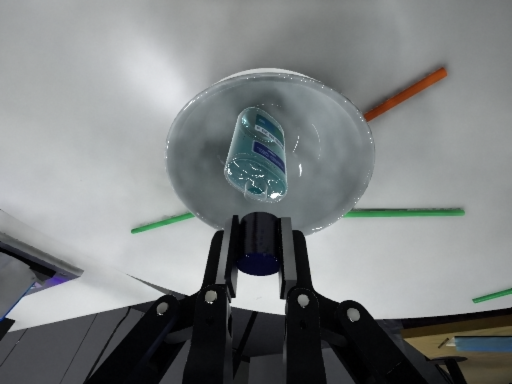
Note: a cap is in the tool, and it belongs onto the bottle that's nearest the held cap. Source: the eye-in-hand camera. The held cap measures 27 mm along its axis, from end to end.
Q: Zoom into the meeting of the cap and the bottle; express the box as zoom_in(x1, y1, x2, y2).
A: zoom_in(170, 130, 340, 300)
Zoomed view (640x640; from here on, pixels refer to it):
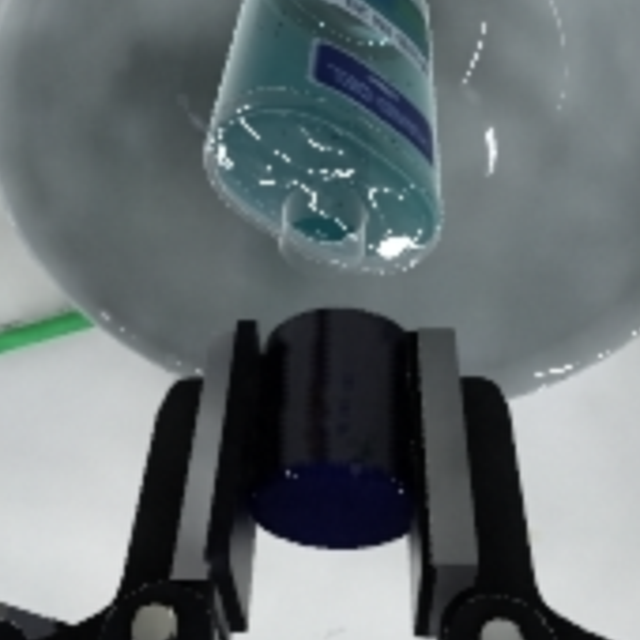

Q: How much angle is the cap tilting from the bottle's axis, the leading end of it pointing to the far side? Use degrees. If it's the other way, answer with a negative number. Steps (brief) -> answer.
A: Leading end at (340, 353)
20 mm back along its center line: (336, 470)
If it were straight, that would be at (333, 466)
The difference has a component of 3.7 px to the far side
At about 3.81 px/mm, that's 3.7 / 3.81 = 1.0 mm
Its rear end leans asin(1.0 / 20) = 3° that way, so its leading end points to the near side
Final answer: -3

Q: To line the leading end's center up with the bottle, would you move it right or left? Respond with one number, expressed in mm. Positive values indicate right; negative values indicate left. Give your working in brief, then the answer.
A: Leading end at (340, 353), bottle at (323, 213)
Gap along the axis ≈ 32.2 mm
Pushed straight on, it lands at (348, 216)
Its miss has a component of 24.9 px right
Scale that way ≈ 5.41 px/mm
Offset = 24.9 / 5.41 = 4.6 mm
Final answer: -4.6

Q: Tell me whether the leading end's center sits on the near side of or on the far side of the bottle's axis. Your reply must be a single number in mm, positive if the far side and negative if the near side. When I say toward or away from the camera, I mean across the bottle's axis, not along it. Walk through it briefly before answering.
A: Leading end at (340, 353), bottle at (323, 213)
Gap along the axis ≈ 32.2 mm
Pushed straight on, it lands at (348, 216)
Its miss has a component of 0.9 px to the far side
Scale that way ≈ 4.01 px/mm
Offset = 0.9 / 4.01 = 0.2 mm
Final answer: 0.2

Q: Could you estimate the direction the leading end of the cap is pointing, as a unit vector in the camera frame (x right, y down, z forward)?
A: [0.04, -0.72, 0.69]
